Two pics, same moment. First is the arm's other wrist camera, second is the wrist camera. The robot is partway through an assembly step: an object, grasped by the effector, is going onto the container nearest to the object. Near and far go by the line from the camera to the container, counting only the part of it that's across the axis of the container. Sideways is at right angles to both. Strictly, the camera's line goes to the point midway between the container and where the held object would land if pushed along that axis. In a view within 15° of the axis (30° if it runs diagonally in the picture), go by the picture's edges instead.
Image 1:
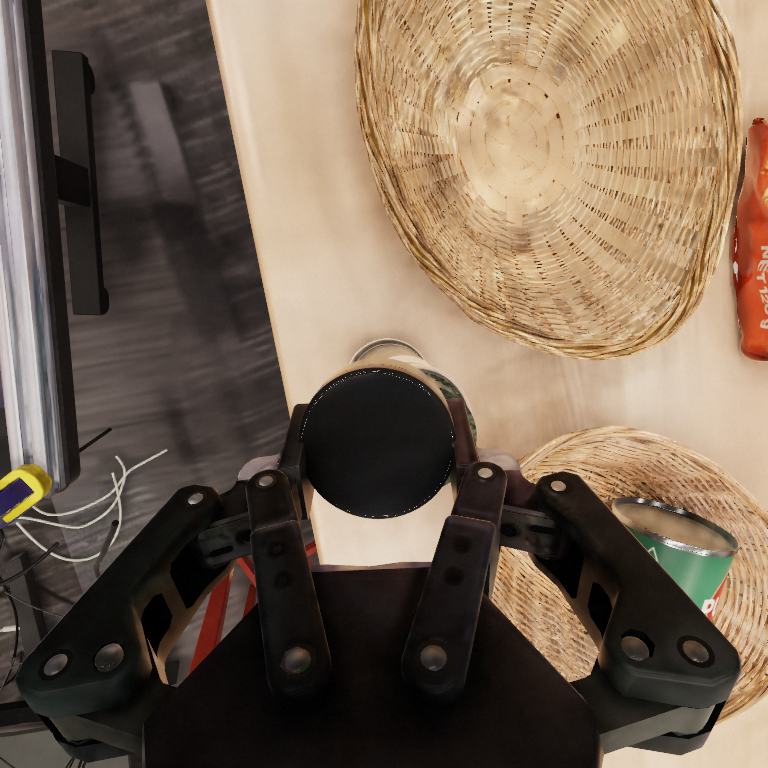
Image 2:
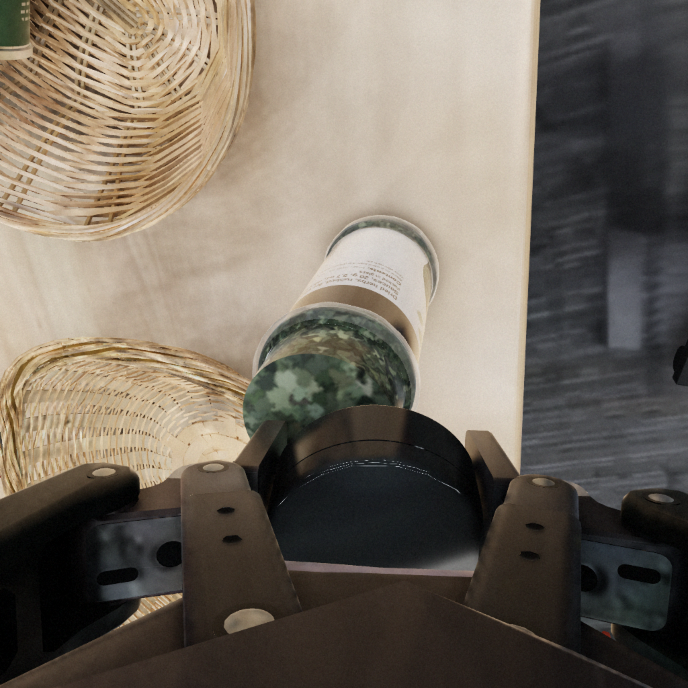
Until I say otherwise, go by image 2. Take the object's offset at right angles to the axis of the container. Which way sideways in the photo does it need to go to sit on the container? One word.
left
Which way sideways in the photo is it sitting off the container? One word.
right
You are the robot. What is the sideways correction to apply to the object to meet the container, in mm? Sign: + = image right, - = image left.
-18.6 mm
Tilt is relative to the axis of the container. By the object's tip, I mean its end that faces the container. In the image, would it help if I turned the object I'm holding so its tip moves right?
Yes
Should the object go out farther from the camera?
No
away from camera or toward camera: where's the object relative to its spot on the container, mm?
away from camera, 4.9 mm
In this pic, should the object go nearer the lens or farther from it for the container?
Nearer
